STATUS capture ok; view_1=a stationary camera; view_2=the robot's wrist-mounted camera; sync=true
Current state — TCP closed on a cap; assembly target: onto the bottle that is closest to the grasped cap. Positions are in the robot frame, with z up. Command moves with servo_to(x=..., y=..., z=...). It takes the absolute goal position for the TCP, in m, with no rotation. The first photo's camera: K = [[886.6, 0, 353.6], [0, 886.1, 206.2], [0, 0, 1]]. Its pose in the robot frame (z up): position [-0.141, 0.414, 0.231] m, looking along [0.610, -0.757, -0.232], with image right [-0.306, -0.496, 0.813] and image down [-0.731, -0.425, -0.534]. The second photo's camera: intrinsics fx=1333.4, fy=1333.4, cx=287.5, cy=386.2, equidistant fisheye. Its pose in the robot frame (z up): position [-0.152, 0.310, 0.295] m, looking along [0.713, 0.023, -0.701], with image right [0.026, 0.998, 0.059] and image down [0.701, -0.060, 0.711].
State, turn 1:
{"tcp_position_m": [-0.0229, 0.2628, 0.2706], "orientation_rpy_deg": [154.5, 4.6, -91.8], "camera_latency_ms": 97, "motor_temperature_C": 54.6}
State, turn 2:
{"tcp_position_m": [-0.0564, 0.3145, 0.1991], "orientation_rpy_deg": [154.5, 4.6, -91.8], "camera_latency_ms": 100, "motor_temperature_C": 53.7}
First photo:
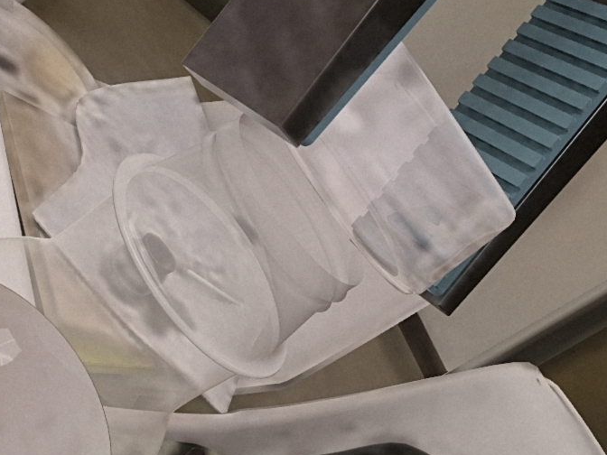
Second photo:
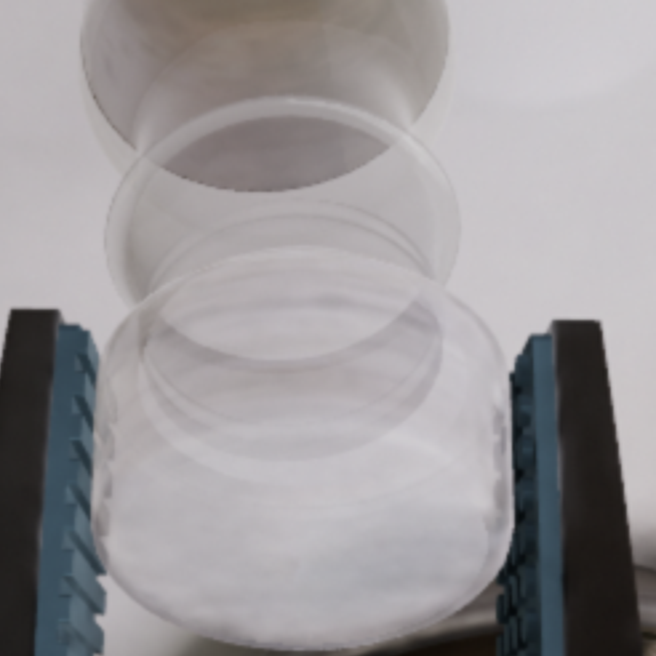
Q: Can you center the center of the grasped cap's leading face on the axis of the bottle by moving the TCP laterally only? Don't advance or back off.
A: servo_to(x=-0.0548, y=0.3139, z=0.1991)

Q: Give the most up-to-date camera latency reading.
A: 100 ms
